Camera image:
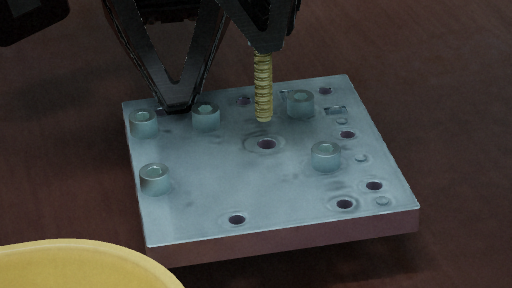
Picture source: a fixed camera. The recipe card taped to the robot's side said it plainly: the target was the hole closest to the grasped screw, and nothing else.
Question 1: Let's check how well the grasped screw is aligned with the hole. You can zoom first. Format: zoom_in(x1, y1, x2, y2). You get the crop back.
zoom_in(210, 40, 350, 180)
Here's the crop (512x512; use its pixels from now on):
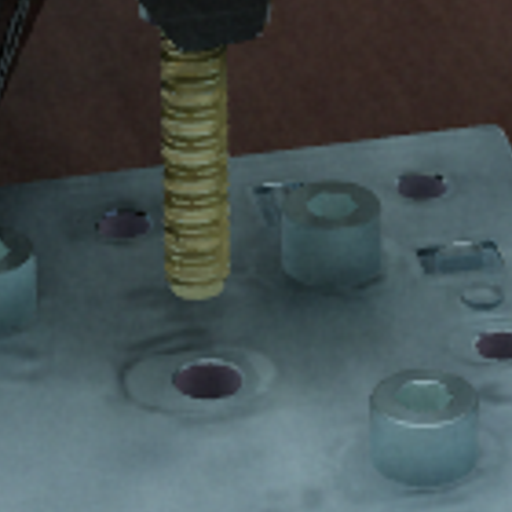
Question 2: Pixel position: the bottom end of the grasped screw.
(196, 288)
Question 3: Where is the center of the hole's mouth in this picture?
(208, 379)
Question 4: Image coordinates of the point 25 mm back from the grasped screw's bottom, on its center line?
(193, 96)
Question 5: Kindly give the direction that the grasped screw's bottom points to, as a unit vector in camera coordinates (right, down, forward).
[0.02, 0.89, 0.45]
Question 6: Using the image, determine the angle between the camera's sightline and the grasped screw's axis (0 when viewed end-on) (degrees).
64°
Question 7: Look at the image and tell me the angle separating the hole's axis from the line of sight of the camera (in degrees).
57°
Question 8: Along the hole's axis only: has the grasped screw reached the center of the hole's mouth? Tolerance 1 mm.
No
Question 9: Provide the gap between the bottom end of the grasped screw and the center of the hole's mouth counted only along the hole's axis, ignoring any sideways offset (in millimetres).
7.7 mm
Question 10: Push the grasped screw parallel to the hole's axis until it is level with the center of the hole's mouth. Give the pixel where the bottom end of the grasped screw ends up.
(197, 341)
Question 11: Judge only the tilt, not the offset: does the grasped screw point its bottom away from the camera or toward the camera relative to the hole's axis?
Toward
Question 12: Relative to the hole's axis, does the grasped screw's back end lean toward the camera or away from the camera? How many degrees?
Away, 6°
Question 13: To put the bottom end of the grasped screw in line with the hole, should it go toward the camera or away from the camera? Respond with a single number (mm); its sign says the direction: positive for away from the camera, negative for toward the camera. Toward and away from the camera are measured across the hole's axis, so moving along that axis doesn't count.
-8.4
